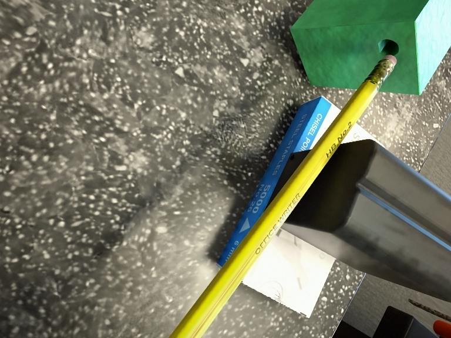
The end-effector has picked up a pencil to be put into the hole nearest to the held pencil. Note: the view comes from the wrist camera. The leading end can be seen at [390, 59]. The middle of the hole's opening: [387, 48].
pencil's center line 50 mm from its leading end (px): [335, 133]
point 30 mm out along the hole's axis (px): [356, 93]
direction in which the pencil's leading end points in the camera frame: [0.62, -0.71, 0.33]
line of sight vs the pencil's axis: 39.3°
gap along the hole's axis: 5.2 mm
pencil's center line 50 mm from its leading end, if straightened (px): [335, 140]
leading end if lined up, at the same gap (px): [382, 55]
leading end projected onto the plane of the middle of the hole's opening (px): [395, 52]
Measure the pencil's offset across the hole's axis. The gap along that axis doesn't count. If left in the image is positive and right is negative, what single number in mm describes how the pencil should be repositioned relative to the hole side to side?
+3.8 mm
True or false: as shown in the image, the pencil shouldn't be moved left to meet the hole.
False
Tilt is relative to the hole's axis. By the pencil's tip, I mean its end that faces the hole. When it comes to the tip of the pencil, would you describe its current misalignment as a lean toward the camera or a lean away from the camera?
Away
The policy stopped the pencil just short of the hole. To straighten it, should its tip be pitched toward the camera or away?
Its tip should be pitched toward the camera.
